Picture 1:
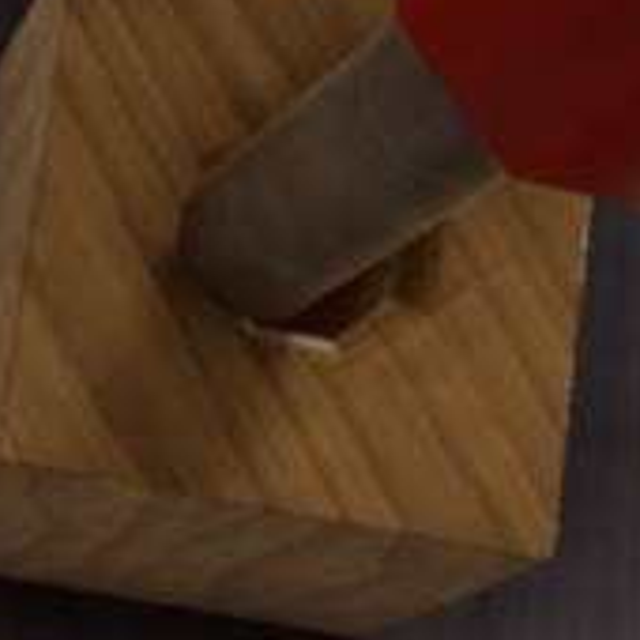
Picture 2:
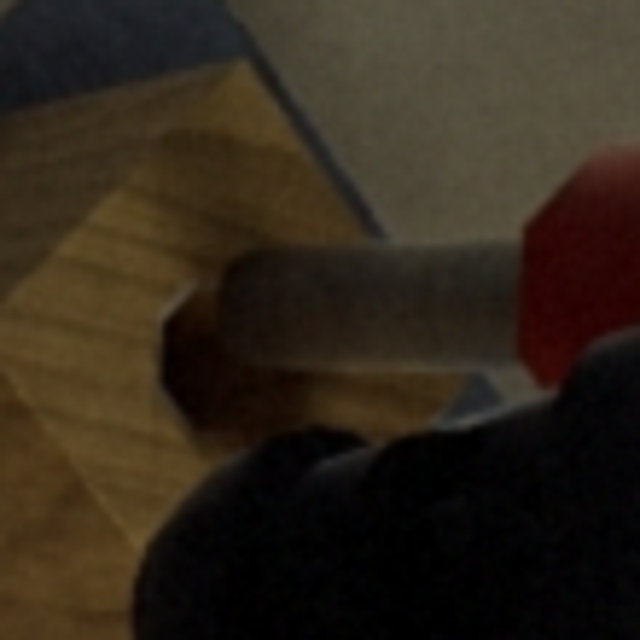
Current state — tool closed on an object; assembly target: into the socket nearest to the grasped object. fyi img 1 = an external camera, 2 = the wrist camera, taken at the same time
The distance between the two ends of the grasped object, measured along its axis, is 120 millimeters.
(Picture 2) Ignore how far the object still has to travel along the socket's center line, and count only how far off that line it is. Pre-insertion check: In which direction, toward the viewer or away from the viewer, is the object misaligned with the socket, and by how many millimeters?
Away from the viewer, 2 mm
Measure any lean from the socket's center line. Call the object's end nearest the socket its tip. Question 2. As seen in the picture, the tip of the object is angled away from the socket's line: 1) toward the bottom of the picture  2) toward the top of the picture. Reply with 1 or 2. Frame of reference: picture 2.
2
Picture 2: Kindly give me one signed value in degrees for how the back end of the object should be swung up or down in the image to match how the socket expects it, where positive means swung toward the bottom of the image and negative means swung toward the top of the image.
-4°
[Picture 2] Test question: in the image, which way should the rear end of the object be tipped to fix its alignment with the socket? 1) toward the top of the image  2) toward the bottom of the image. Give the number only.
1
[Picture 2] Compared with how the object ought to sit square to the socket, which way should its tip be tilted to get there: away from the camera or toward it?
Toward it
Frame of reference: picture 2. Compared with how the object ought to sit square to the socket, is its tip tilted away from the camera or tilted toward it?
Away from the camera
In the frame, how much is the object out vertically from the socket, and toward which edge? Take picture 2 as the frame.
3 mm, toward the top edge
